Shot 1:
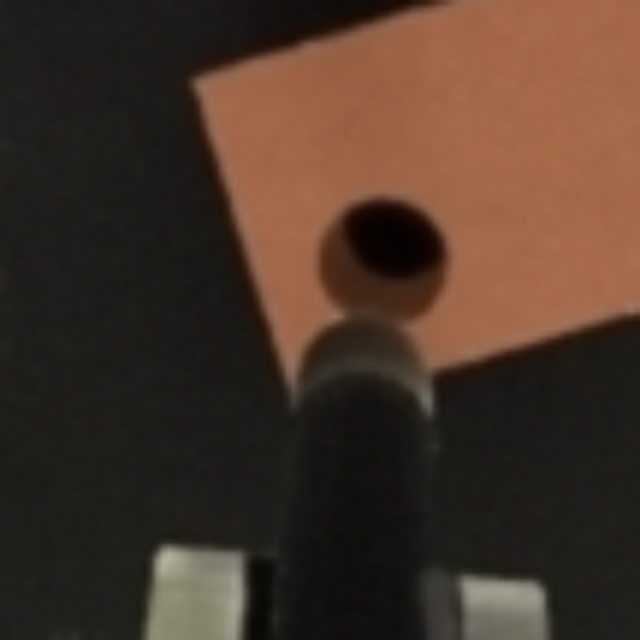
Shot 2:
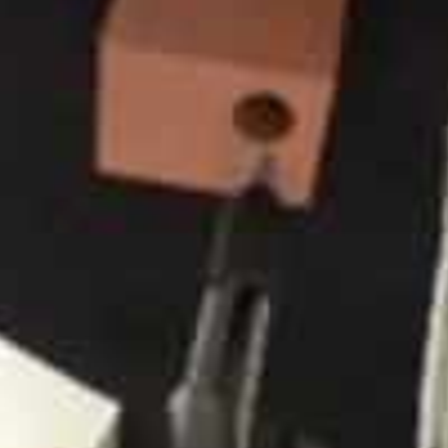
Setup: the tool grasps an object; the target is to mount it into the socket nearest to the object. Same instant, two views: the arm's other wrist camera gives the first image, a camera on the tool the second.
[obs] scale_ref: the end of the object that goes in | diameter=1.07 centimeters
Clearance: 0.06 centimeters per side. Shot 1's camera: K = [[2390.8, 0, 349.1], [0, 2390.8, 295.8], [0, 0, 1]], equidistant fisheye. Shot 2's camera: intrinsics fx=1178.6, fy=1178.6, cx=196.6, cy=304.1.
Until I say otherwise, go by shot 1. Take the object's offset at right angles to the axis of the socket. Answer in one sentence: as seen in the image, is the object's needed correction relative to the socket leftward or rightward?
Its needed correction is rightward.

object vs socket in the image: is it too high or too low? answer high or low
low

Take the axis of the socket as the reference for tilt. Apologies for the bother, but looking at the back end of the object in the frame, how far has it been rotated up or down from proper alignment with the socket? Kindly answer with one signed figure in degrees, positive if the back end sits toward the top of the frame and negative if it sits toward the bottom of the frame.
-5.0°

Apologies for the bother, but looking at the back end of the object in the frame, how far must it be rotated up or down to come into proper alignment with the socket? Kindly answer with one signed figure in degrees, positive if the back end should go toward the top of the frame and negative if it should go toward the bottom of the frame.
+5.0°

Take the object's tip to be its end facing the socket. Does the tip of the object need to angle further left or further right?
Further right

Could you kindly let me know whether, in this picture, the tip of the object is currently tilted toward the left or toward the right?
The tip is tilted toward the left.

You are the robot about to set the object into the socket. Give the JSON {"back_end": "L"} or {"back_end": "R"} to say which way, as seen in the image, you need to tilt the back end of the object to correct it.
{"back_end": "L"}
